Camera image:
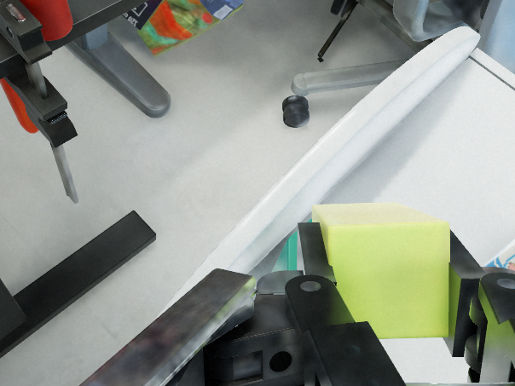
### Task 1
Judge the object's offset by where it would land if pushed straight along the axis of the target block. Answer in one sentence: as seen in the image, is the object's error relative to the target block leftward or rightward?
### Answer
Its error is rightward.
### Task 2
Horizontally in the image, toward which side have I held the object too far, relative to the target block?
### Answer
The right.
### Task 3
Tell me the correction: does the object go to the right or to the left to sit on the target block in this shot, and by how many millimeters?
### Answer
To the left, 1.7 millimeters
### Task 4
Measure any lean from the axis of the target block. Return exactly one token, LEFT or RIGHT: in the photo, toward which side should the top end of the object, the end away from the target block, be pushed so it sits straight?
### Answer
RIGHT
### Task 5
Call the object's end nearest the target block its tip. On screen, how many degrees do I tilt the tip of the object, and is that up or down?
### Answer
32°, down
